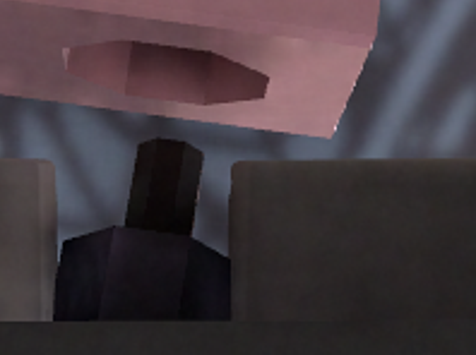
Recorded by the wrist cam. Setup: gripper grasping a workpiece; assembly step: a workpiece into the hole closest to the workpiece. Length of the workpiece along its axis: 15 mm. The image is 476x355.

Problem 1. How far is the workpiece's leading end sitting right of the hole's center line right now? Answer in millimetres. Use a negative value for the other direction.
0.9

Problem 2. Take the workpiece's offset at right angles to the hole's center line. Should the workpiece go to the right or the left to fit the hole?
It should go to the left.

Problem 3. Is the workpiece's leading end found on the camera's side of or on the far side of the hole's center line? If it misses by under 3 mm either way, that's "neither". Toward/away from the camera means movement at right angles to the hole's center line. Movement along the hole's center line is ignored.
Far side

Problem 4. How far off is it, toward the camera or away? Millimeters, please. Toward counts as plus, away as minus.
-5.9 mm

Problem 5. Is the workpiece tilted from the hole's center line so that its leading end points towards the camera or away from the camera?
Away

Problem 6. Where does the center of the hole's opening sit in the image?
[165, 74]

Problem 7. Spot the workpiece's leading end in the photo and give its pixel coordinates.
[171, 154]

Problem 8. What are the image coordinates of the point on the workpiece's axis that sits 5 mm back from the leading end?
[157, 235]

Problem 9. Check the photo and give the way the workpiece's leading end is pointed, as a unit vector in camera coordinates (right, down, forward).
[0.13, -0.87, 0.47]

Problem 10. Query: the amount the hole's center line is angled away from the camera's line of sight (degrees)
74.6

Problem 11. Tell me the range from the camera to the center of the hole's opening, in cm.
9.8 cm

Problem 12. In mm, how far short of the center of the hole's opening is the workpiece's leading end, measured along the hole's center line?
2.9 mm

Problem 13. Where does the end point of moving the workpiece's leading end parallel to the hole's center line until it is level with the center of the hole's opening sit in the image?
[178, 104]
